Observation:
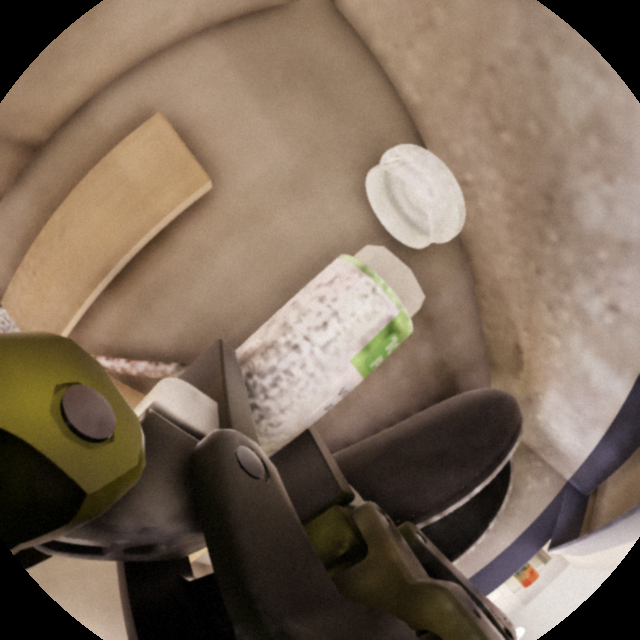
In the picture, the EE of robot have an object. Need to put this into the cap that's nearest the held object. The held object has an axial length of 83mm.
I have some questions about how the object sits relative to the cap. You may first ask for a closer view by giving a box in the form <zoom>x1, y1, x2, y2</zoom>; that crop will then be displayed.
<zoom>210, 90, 550, 430</zoom>
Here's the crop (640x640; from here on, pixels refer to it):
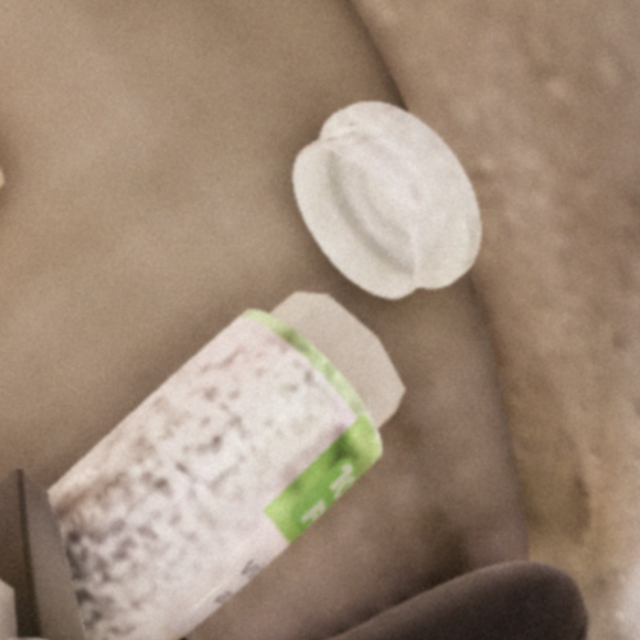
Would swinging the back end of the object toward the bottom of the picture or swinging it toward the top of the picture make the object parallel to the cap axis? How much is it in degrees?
5° up
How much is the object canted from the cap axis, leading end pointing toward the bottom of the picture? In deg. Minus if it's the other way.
-5
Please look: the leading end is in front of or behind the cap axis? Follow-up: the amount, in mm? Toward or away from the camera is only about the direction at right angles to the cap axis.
0 mm
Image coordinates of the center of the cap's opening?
(351, 224)
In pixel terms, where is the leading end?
(347, 351)
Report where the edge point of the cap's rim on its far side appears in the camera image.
(325, 251)
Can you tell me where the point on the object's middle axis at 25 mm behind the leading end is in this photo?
(225, 462)
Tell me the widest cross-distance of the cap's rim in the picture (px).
170
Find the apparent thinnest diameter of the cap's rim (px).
84
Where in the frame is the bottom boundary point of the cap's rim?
(401, 294)
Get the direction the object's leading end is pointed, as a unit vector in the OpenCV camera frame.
[0.75, -0.66, 0.05]
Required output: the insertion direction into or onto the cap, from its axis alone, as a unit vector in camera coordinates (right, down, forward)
[0.80, -0.59, 0.05]
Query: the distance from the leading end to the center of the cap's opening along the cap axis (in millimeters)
13
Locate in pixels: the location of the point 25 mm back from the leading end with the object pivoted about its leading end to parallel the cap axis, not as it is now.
(215, 450)
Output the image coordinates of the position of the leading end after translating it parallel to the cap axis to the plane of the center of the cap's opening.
(407, 306)
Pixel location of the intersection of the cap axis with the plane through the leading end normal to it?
(287, 266)
